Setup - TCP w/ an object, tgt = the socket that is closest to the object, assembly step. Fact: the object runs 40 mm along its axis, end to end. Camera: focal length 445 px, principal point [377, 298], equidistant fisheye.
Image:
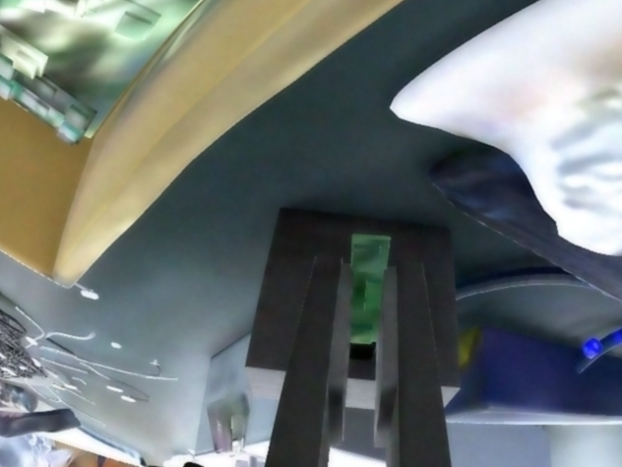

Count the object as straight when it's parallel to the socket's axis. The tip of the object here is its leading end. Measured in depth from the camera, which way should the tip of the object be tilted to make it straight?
Away from the camera
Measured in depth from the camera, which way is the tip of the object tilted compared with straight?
Toward the camera
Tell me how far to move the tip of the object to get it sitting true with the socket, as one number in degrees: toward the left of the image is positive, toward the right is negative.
6°
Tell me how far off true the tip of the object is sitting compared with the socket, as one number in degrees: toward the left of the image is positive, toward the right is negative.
-6°
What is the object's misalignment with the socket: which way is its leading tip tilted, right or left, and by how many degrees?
Right, 6 degrees
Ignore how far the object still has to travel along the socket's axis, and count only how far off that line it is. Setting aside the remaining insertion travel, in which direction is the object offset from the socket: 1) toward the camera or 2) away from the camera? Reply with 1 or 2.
1
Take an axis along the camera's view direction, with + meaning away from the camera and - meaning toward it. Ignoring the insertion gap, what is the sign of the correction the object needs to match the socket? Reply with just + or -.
+
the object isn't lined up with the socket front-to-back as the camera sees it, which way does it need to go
back, away from the camera
